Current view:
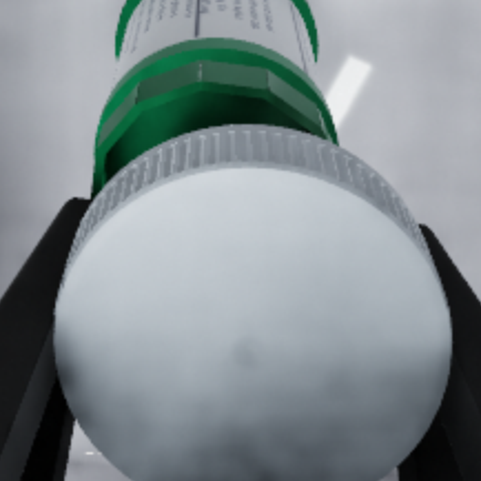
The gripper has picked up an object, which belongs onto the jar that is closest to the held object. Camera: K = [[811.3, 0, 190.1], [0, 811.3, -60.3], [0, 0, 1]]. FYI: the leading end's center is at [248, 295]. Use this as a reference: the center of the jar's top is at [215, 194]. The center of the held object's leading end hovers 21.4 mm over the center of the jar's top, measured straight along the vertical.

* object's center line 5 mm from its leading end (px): [249, 325]
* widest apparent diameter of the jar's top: 254 px
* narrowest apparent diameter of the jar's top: 213 px
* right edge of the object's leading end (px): [433, 296]
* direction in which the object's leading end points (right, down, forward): [0.05, -0.19, 0.98]
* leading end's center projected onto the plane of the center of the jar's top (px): [242, 182]
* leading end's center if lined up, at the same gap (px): [215, 310]
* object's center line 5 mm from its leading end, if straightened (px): [250, 330]
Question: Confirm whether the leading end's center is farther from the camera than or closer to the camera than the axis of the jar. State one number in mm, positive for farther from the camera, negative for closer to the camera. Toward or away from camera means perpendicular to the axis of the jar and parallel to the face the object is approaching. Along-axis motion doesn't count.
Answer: -2.0
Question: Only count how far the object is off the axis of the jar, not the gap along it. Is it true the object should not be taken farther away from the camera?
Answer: No
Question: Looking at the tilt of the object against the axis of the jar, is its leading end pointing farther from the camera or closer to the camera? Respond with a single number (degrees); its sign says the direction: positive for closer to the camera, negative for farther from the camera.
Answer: -7.1
